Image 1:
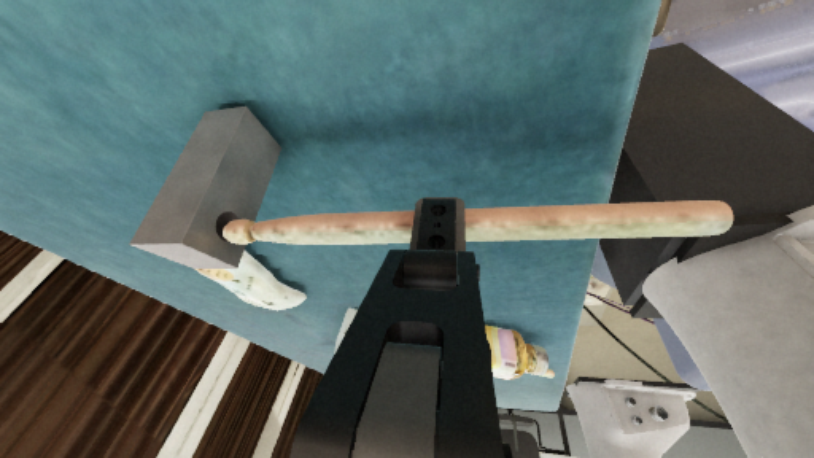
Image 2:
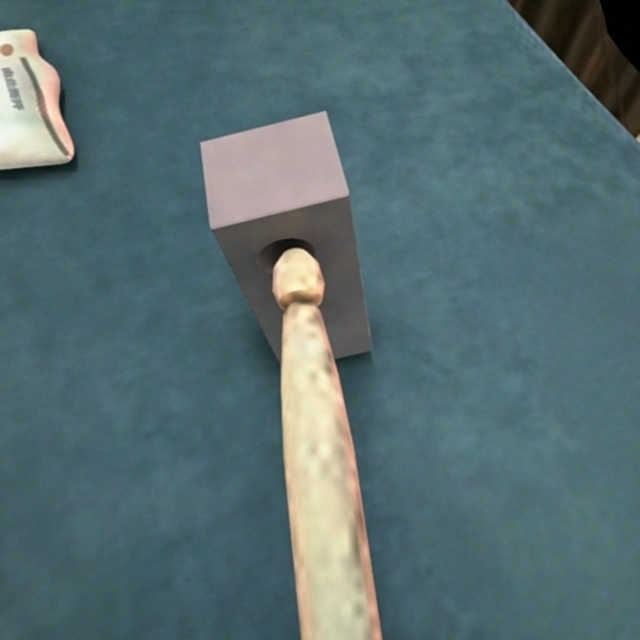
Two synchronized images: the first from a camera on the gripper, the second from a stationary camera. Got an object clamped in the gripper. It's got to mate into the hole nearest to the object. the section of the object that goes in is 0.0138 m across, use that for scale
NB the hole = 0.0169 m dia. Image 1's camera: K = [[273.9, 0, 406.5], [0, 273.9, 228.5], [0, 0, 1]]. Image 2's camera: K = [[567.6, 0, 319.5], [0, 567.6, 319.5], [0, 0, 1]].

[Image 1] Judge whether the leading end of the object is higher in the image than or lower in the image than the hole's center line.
lower
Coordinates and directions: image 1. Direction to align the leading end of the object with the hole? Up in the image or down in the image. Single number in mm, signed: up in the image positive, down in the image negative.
+3.0
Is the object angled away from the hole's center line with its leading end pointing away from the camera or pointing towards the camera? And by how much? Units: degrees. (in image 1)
towards, 5 degrees
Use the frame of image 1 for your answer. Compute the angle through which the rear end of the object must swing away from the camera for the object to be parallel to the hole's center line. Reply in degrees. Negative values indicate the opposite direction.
-5
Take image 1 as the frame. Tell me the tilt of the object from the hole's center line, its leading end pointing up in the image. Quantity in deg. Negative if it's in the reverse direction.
0
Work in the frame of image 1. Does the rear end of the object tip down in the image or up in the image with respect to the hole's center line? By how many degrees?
0 degrees
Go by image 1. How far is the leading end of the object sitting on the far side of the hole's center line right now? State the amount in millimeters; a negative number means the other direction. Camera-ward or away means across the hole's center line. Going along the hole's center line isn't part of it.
-4.9
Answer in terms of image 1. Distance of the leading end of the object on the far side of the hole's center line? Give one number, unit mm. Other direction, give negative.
-4.9
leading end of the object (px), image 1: (224, 232)
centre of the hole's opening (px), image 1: (228, 226)
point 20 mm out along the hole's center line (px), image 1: (259, 225)
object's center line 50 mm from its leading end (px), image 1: (311, 229)
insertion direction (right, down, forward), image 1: [-0.98, 0.02, 0.22]
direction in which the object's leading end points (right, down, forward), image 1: [-0.99, 0.03, 0.14]
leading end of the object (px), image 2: (294, 250)
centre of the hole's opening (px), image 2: (286, 257)
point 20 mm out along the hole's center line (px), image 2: (298, 317)
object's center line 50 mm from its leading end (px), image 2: (315, 427)
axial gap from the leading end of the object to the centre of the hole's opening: 2.1 mm
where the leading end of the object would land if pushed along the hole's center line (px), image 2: (292, 244)
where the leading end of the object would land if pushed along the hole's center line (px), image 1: (221, 232)
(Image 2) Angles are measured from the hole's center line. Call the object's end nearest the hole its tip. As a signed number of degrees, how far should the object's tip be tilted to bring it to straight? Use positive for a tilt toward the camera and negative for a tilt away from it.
-3°
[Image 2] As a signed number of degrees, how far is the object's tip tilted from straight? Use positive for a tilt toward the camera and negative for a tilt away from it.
+3°
